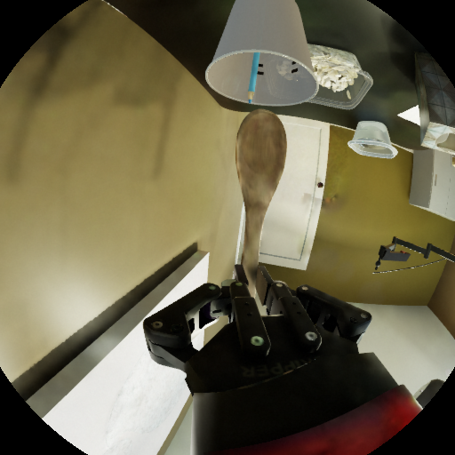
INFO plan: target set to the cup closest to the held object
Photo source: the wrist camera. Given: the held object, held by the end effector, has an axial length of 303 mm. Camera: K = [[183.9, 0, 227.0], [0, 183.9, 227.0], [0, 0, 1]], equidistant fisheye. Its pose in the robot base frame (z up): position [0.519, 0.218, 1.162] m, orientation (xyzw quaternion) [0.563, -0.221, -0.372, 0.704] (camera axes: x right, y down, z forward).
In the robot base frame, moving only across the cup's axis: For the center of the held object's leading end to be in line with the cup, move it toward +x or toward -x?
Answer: +x
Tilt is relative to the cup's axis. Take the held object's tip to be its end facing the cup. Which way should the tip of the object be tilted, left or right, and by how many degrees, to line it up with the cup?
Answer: Right, 2 degrees
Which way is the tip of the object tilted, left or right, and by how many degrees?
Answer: Left, 2 degrees
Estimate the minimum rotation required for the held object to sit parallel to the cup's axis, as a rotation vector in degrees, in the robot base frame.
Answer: [4, -7, 0]
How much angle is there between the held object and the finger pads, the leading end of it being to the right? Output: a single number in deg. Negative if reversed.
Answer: 1
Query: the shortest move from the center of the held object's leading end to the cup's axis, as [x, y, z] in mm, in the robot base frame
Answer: [5.3, 12.8, 0.0]
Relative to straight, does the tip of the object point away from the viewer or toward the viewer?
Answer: away
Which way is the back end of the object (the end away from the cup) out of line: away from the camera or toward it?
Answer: Toward it
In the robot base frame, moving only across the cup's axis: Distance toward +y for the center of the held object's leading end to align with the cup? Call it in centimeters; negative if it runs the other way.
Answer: 1.3
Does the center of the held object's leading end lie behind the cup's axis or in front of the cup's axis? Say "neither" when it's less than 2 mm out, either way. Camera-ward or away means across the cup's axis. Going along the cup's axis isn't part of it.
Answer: Behind
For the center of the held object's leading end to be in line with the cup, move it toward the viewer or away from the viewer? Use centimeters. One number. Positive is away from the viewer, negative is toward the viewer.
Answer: -1.3
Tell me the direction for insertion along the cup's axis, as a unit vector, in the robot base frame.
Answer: [0.00, 0.00, -1.00]
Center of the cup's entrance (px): (261, 84)
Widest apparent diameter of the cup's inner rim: 110 px
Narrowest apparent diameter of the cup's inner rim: 51 px
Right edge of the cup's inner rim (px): (314, 93)
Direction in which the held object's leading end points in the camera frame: [0.09, -0.99, -0.14]
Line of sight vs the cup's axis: 60°
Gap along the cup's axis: 2.1 cm
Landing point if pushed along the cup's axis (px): (266, 91)
